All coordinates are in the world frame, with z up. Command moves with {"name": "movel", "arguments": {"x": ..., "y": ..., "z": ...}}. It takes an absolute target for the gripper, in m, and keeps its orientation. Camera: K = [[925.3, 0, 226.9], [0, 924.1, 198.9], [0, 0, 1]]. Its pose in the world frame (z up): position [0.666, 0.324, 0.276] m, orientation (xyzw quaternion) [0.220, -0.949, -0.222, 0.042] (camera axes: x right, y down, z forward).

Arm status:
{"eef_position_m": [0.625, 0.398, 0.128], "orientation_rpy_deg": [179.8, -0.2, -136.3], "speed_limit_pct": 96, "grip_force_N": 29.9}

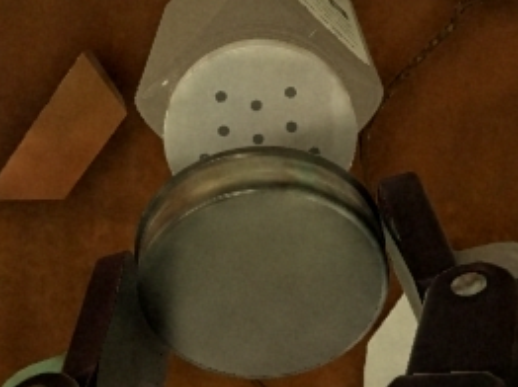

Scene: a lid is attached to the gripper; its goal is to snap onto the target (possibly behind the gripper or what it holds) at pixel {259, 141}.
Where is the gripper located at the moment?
[0.625, 0.398, 0.128]
